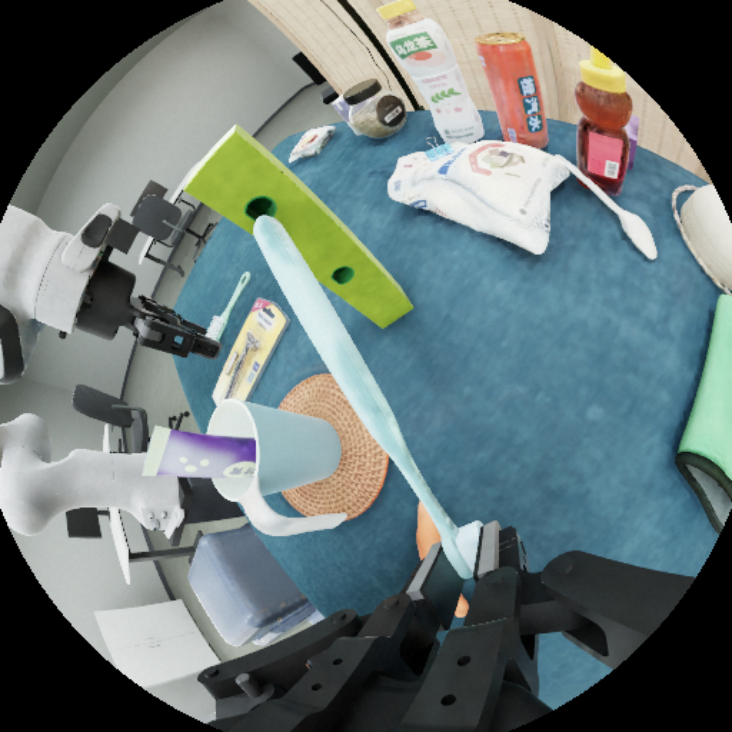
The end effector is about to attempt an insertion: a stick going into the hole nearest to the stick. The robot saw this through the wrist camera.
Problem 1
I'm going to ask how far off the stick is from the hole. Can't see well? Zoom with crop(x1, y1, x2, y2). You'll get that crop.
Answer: crop(190, 150, 340, 300)
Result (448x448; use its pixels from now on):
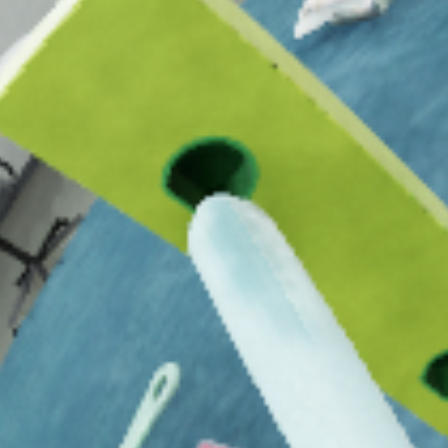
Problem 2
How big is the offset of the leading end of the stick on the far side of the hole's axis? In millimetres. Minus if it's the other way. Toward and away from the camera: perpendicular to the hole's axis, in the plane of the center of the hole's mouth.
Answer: 0
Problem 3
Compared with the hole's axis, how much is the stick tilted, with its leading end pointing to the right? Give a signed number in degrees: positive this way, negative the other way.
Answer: -12.7
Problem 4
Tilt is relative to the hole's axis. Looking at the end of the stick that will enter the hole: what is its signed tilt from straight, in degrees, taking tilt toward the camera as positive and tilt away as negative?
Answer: 15.4°
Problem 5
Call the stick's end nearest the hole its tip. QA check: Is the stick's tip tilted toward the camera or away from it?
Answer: The tip is tilted 15.4° toward the camera.
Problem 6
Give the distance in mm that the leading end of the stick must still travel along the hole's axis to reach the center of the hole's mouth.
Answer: 11 mm
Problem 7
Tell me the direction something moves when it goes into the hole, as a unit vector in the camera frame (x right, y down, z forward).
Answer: [-0.36, -0.83, 0.43]
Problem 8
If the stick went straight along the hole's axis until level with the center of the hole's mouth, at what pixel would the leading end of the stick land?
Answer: (209, 182)
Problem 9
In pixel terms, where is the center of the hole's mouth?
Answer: (209, 180)
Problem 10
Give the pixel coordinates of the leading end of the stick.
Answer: (214, 210)
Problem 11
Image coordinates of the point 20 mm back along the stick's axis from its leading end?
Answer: (257, 288)
